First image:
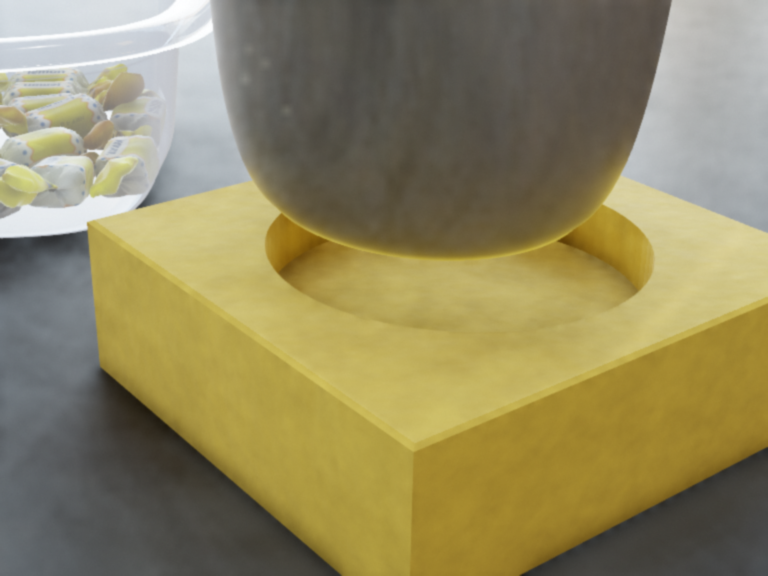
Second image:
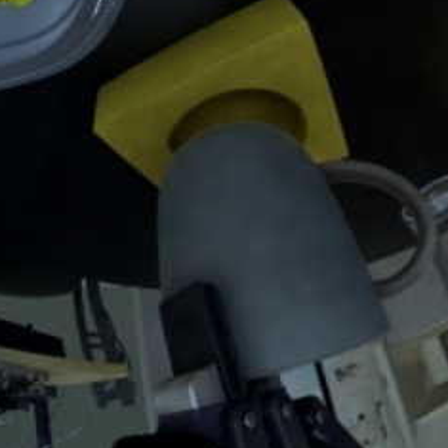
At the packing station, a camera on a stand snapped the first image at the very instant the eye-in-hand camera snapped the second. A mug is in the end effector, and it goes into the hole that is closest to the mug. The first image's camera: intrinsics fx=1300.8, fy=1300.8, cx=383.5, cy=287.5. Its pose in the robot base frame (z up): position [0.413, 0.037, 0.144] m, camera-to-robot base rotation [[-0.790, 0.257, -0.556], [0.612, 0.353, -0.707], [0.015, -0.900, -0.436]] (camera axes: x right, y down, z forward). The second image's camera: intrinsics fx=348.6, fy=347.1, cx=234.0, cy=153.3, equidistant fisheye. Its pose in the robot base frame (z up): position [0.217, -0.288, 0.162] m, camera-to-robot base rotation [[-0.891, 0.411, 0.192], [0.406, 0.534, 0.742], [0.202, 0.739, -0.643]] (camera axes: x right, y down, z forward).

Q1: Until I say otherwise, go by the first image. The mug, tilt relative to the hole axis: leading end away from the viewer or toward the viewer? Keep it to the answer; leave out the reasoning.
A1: Away
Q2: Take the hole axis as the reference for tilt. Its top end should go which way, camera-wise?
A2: Away from the camera.
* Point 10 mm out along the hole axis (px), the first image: x=460, y=196
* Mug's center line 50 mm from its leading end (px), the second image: x=255, y=249
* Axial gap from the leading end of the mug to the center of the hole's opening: 11.7 mm
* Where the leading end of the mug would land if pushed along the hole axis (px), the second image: x=227, y=147
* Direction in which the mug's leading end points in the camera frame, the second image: [-0.22, -0.77, 0.60]
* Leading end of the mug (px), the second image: x=231, y=163
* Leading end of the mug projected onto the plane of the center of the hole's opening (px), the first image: x=424, y=243
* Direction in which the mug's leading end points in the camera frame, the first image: [-0.05, 0.88, 0.48]
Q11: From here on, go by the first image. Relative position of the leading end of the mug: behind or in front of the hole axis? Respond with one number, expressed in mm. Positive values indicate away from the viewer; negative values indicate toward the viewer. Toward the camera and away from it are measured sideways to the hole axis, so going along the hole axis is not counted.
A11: -1.5
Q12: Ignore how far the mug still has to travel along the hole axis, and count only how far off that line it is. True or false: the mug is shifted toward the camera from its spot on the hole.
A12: True
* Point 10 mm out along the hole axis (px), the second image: x=243, y=159
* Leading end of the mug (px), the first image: x=426, y=190
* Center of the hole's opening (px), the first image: x=458, y=241
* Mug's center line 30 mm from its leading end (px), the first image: x=436, y=45
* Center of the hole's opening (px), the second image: x=239, y=145
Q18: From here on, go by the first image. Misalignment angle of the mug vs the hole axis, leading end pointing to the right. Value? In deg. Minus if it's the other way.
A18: -2
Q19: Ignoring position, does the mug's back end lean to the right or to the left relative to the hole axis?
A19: Right
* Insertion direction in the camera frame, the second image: [-0.20, -0.74, 0.64]
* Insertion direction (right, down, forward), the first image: [-0.01, 0.90, 0.44]
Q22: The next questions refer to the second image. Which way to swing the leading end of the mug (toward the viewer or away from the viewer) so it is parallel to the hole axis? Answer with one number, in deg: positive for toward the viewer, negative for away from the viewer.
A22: -3
